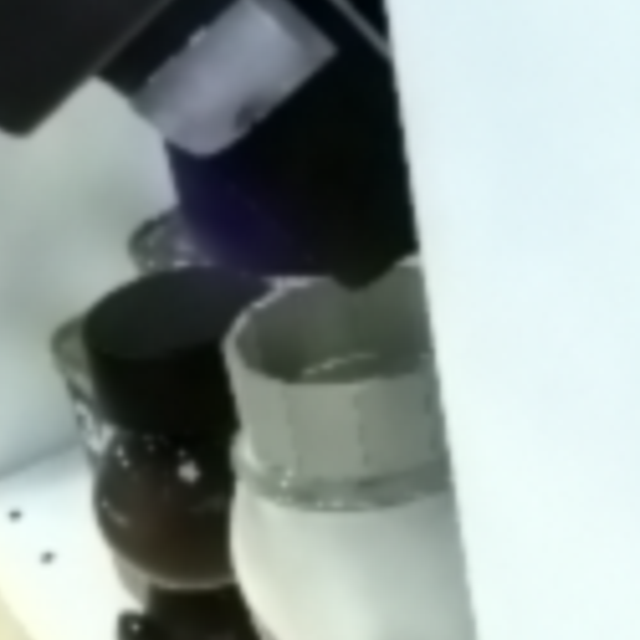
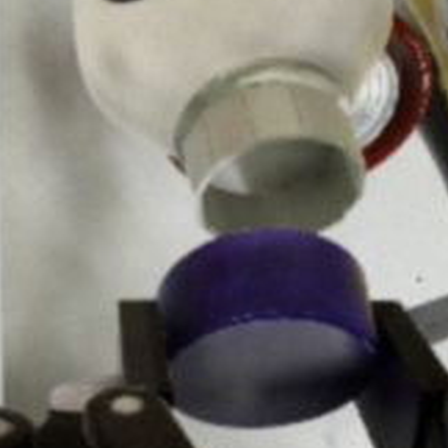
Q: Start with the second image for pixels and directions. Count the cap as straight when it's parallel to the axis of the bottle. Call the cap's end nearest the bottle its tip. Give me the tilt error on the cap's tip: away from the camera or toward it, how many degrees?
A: Away from the camera, 4°
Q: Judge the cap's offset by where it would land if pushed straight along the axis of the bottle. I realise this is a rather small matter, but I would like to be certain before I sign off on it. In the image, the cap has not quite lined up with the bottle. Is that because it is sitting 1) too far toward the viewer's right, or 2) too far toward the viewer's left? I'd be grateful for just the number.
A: 2
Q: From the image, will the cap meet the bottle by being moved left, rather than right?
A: No
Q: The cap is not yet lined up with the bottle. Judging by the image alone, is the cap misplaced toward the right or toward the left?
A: Toward the left
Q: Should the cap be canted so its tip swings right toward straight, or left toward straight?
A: Left
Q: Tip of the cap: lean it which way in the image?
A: Left
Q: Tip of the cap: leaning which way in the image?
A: Right
